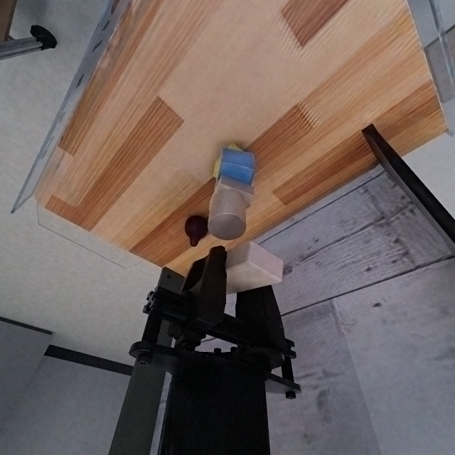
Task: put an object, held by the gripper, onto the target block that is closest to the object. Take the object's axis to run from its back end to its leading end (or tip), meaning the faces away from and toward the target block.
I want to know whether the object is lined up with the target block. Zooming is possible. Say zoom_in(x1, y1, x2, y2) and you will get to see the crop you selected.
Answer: zoom_in(190, 180, 310, 300)
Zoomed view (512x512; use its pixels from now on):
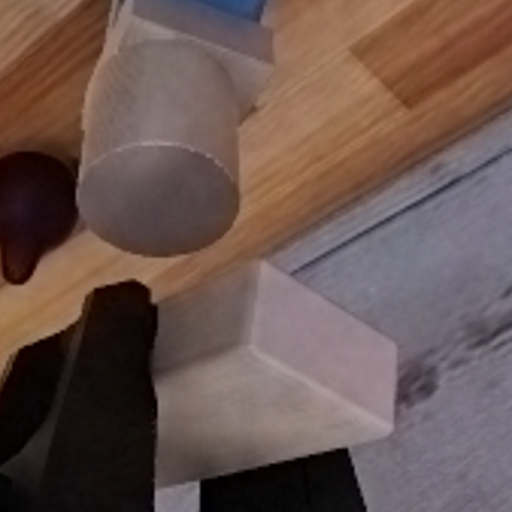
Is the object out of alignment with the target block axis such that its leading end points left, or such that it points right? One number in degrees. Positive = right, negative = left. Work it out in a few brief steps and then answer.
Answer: Leading end at [192, 349]
10 mm back along its center line: [182, 406]
If it were straight, that would be at [191, 401]
The difference has a component of 8.8 px left
At about 6.45 px/mm, that's 8.8 / 6.45 = 1.4 mm
Its back end leans asin(1.4 / 10) = 8° that way, so its leading end points right
Answer: 8
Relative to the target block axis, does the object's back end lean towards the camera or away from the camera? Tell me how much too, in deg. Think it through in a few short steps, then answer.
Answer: Leading end at [192, 349]
10 mm back along its center line: [182, 406]
If it were straight, that would be at [191, 401]
The difference has a component of 6.8 px away from the camera
At about 3.67 px/mm, that's 6.8 / 3.67 = 1.9 mm
Its back end leans asin(1.9 / 10) = 11° that way, so its leading end points towards the camera
Answer: away, 11°
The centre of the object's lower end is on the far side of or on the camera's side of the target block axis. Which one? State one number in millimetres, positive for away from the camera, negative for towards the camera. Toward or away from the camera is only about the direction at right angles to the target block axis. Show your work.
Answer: Leading end at [192, 349], target block at [158, 204]
Gap along the axis ≈ 27.5 mm
Pushed straight on, it lands at [195, 227]
Its miss has a component of 21.6 px away from the camera
Scale that way ≈ 3.92 px/mm
Offset = 21.6 / 3.92 = 5.5 mm
Answer: 5.5
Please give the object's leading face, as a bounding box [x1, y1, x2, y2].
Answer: [19, 248, 402, 420]
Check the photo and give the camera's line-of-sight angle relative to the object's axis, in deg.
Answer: 64°
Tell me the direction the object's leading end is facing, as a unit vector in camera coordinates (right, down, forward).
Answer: [0.18, -0.81, 0.56]
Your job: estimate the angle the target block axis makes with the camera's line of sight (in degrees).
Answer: 45°
